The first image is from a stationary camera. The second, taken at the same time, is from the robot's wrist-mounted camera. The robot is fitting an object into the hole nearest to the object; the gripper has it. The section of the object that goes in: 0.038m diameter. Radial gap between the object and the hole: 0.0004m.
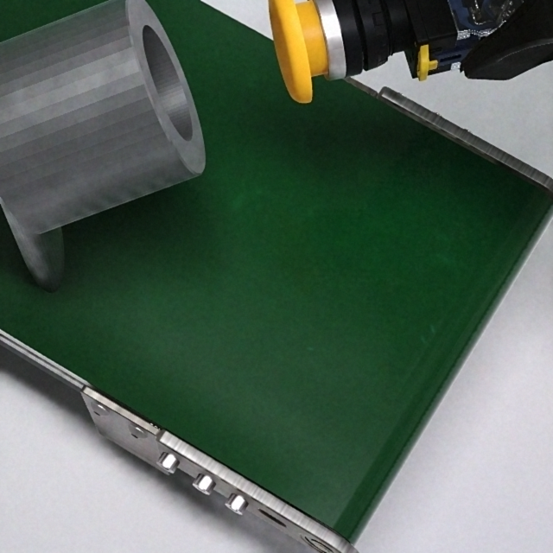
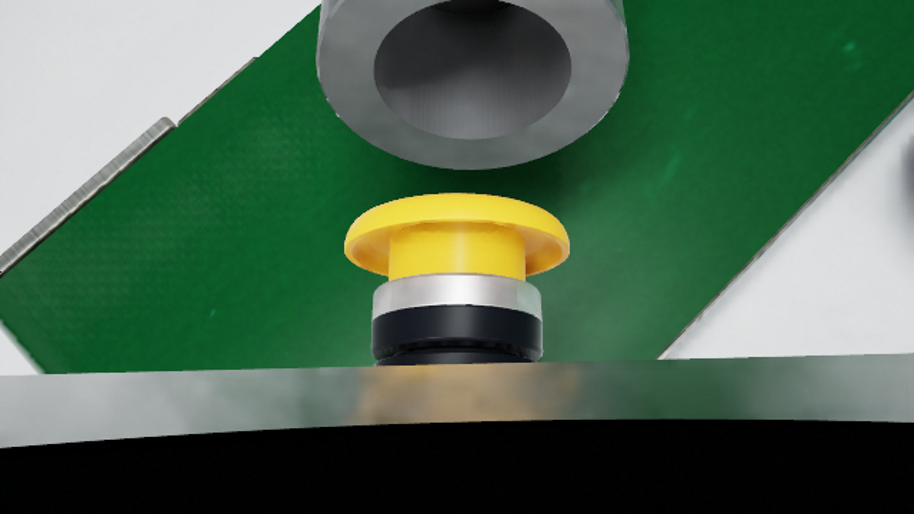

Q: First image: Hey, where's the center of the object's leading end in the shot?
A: (278,46)
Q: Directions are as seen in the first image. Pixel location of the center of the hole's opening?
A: (167,83)
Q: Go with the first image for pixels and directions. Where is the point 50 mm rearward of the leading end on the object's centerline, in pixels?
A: (435,9)
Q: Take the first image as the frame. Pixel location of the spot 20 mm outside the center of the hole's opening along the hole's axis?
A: (226,61)
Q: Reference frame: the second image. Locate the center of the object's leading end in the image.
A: (456,223)
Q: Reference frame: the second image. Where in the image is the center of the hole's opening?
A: (472,75)
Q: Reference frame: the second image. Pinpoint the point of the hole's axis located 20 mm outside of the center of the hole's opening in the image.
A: (473,154)
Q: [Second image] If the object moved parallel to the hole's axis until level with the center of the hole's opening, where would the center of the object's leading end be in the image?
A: (456,63)
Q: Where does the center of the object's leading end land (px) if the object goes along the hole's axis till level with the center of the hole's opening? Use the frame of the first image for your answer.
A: (166,88)
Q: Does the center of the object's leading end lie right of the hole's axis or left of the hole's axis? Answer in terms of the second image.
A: Left
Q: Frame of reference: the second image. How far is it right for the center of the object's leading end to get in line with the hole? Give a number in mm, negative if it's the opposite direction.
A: 3.2
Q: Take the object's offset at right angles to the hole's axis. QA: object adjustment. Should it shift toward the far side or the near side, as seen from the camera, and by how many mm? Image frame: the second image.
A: Far side, 3.2 mm
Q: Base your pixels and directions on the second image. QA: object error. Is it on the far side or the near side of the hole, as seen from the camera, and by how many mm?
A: Near side, 3.2 mm
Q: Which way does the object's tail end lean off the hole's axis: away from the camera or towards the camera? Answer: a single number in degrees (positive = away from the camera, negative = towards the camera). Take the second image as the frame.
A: 15.6
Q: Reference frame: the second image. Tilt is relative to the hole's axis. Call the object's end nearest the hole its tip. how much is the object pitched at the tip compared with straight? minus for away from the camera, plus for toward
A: +15.6°
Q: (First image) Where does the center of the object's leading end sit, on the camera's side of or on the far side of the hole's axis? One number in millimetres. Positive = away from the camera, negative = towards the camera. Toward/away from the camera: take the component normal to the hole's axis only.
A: -4.2
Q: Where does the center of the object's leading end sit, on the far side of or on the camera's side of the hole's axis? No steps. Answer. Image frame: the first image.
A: Camera's side
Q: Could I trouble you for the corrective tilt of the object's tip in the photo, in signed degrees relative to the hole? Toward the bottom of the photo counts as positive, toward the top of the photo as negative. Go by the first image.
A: +7.4°
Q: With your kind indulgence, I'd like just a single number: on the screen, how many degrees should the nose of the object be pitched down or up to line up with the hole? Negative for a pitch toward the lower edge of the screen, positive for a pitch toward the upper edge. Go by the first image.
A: -7.4°
